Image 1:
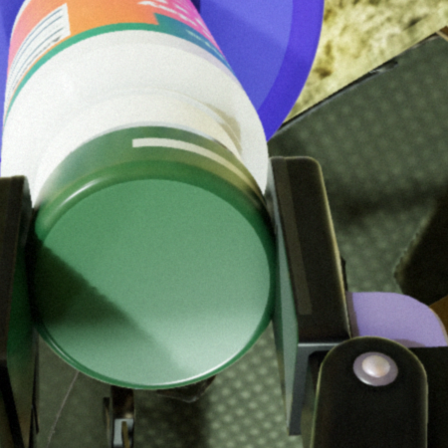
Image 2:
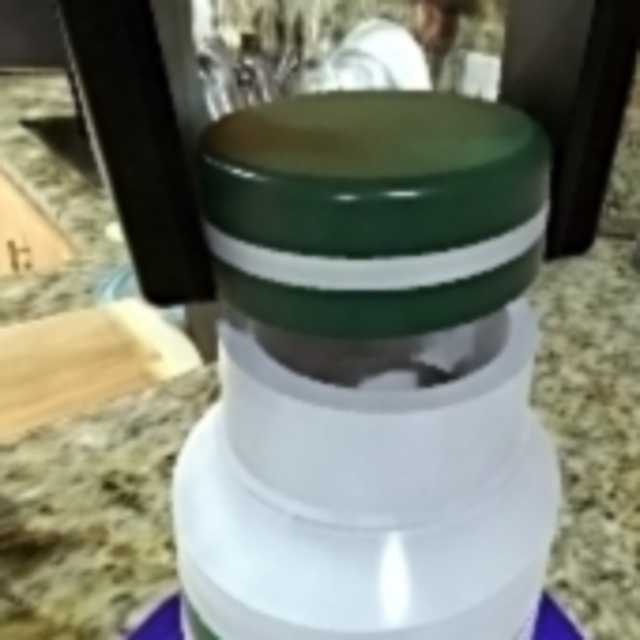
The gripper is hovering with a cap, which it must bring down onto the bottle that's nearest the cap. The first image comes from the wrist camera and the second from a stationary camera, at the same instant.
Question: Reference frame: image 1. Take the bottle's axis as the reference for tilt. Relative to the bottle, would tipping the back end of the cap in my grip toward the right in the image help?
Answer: Yes
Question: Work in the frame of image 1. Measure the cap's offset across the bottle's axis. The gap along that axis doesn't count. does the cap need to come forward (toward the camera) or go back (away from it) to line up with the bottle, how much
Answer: back, 1.9 mm
